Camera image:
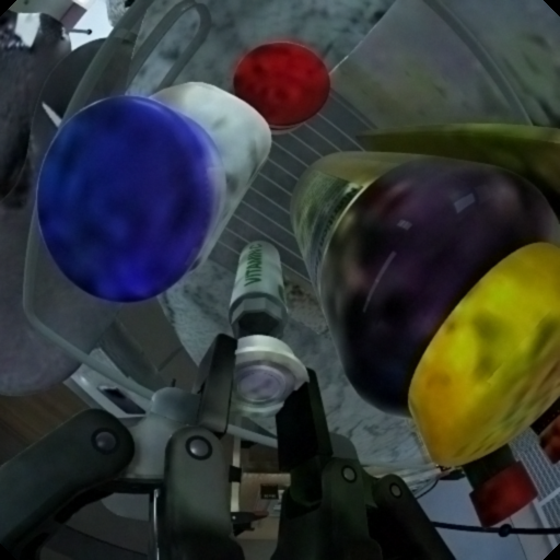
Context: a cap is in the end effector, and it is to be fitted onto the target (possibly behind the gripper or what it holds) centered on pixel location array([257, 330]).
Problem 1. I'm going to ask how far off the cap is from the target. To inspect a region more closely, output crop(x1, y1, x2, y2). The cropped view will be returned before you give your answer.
crop(210, 260, 360, 410)
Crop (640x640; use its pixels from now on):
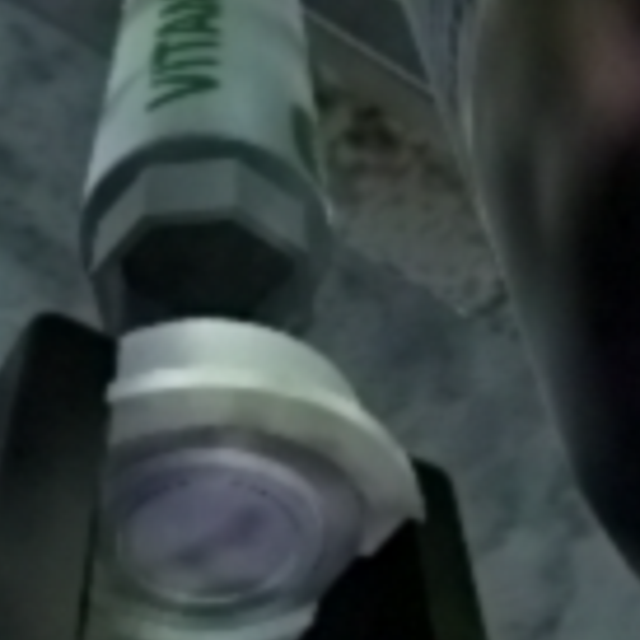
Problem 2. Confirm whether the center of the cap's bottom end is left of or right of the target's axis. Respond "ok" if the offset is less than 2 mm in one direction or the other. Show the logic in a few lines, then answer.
Leading end at (205, 444), target at (204, 300)
Gap along the axis ≈ 19.2 mm
Pushed straight on, it lands at (206, 312)
Its miss has a component of 3.1 px right
Scale that way ≈ 9.76 px/mm
Offset = 3.1 / 9.76 = 0.3 mm
=> ok
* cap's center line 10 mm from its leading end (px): (208, 523)
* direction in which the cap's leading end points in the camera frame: [-0.09, -0.39, 0.91]
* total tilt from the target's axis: 4°
